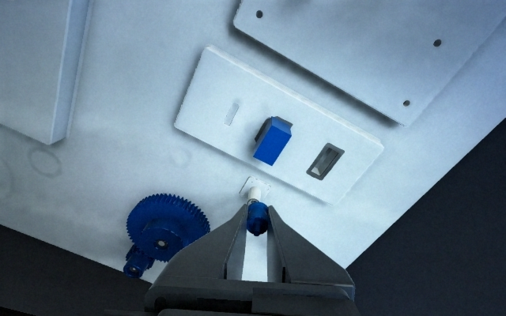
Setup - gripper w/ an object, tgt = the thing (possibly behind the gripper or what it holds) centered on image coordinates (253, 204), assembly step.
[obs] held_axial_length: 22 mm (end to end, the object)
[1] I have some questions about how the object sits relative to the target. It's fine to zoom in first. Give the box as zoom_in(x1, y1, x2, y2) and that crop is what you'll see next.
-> zoom_in(210, 180, 310, 280)
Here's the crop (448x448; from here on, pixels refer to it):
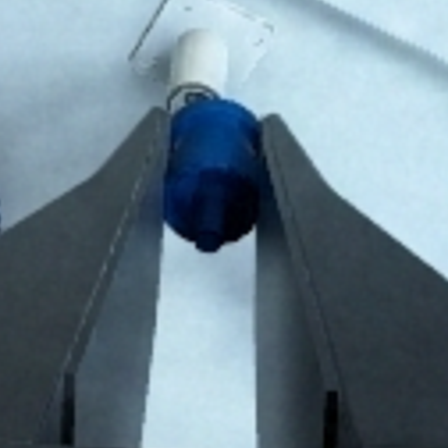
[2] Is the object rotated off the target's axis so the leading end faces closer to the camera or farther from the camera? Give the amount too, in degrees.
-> 4° farther
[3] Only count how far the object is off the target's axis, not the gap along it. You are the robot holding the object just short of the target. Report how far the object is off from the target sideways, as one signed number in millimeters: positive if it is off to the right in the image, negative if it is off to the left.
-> +3.3 mm
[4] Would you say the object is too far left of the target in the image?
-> No
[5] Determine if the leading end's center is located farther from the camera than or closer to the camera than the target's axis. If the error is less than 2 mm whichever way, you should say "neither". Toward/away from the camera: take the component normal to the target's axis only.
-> Farther
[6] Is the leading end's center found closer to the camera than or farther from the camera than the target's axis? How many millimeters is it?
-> 2.9 mm farther
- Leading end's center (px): (214, 139)
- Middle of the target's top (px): (194, 108)
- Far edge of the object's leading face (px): (210, 182)
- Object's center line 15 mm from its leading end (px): (210, 206)
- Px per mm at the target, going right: 6.9
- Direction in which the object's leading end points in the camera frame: [0.06, -0.38, 0.92]
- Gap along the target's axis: 2.9 mm
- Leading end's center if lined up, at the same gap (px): (193, 121)
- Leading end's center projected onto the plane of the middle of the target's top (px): (215, 127)
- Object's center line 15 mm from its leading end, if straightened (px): (208, 212)
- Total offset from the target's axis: 4.4 mm
